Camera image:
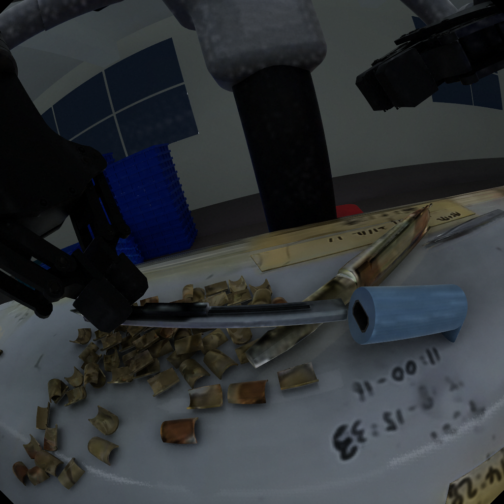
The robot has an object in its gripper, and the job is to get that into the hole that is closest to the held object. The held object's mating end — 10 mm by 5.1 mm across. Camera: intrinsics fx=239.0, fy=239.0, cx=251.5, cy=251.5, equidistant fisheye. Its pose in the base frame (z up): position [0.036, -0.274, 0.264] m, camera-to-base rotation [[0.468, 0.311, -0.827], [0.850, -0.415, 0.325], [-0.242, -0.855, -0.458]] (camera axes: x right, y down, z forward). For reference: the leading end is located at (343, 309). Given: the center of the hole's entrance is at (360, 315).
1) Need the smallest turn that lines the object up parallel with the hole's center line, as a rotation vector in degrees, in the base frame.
[-7, 5, 3]

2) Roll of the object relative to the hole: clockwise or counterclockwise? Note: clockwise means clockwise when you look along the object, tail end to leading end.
counterclockwise

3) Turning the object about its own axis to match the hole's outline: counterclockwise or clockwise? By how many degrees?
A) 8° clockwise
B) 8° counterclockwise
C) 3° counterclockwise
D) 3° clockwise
A

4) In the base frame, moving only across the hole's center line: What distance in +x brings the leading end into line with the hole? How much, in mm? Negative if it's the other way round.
7.6

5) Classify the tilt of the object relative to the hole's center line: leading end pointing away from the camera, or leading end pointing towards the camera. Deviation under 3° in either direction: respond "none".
towards

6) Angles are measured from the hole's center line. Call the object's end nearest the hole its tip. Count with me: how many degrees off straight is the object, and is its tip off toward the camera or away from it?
8 degrees, toward the camera.

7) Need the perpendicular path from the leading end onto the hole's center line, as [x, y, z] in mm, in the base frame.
[7.6, -2.7, 3.5]

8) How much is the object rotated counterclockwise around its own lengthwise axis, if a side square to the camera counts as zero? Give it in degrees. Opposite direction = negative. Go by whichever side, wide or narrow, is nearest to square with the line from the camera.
-35

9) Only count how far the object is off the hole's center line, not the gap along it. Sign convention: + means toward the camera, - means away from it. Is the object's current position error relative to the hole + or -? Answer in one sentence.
The error is -.

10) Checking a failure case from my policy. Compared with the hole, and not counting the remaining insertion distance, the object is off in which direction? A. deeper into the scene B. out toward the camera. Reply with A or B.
A

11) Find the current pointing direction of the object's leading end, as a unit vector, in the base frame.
[0.50, 0.85, -0.16]

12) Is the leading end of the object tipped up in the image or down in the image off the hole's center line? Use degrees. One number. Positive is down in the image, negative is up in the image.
-4

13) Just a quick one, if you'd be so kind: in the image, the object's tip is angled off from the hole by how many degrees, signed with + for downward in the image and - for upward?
-4°

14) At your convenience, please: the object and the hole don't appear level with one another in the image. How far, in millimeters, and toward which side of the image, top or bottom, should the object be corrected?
Toward the bottom, 2.7 mm

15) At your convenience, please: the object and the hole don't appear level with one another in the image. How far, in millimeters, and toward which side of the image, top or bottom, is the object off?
Toward the top, 2.7 mm

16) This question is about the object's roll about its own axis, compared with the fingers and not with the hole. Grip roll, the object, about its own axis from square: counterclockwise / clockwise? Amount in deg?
counterclockwise, 6°

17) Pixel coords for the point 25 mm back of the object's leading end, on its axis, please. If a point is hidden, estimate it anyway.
(277, 314)

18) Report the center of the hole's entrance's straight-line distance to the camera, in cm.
8.6 cm

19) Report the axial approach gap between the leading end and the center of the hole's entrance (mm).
2.7 mm

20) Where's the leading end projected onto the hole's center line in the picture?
(353, 316)

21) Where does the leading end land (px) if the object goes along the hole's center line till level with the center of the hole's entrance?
(349, 308)

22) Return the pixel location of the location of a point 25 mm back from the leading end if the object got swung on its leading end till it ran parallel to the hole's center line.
(278, 309)
